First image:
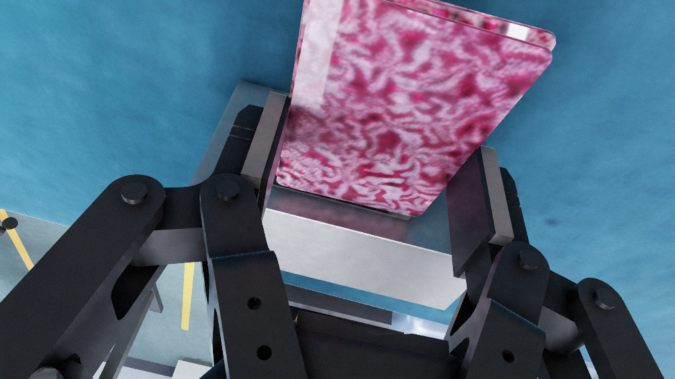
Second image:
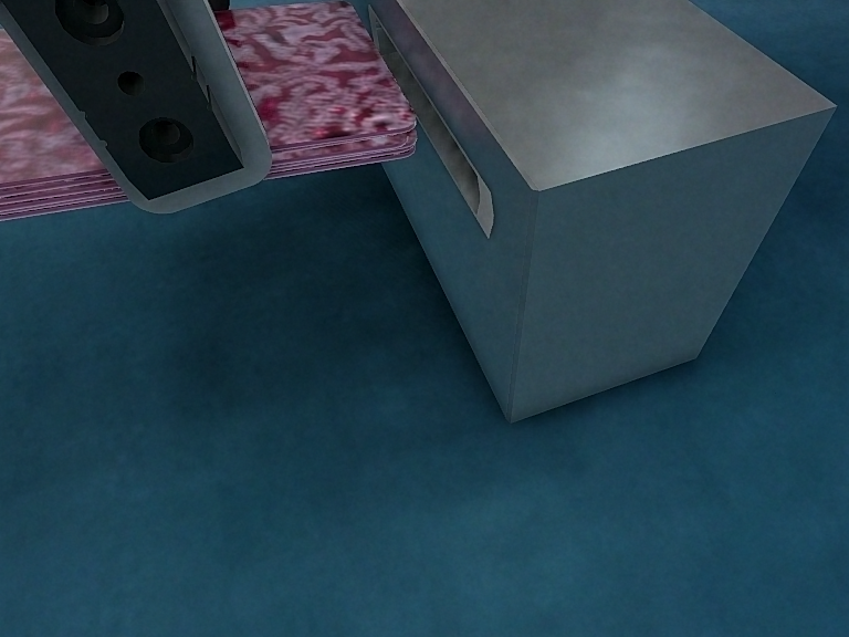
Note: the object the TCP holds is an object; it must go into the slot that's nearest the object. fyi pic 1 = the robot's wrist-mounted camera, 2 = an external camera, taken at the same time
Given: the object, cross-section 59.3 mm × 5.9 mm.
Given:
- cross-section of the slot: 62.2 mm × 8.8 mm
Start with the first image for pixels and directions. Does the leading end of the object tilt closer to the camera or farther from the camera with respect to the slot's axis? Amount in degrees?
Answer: 6.0° farther
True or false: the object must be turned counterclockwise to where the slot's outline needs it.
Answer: False
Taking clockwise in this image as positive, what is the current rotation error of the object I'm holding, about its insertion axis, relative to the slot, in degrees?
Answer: -2.4°
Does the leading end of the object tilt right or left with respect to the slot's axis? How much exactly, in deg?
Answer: 1.8° left
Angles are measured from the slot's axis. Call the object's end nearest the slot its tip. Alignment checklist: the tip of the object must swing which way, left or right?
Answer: right
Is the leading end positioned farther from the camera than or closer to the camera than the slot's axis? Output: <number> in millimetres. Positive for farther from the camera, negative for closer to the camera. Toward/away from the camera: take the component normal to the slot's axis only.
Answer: -3
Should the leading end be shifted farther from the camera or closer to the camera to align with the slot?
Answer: farther
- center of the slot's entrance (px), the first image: [323, 188]
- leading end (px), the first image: [349, 195]
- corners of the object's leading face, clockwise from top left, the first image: [281, 172], [417, 204], [416, 217], [278, 185]
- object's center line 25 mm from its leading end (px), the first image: [365, 160]
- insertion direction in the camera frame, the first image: [-0.20, 0.58, 0.79]
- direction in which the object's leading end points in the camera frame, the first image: [-0.20, 0.49, 0.85]
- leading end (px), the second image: [381, 66]
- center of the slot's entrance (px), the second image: [420, 105]
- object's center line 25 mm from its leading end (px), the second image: [257, 81]
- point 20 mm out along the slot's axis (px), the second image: [324, 129]
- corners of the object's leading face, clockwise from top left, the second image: [349, 0], [422, 121], [421, 151], [350, 27]
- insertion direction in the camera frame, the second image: [0.94, -0.29, 0.16]
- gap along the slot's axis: 5 mm
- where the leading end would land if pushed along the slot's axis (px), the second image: [402, 61]
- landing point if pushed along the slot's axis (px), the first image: [346, 202]
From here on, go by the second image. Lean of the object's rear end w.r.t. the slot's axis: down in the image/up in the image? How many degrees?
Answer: 5.9° up
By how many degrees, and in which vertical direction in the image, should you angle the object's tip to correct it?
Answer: 5.9° up
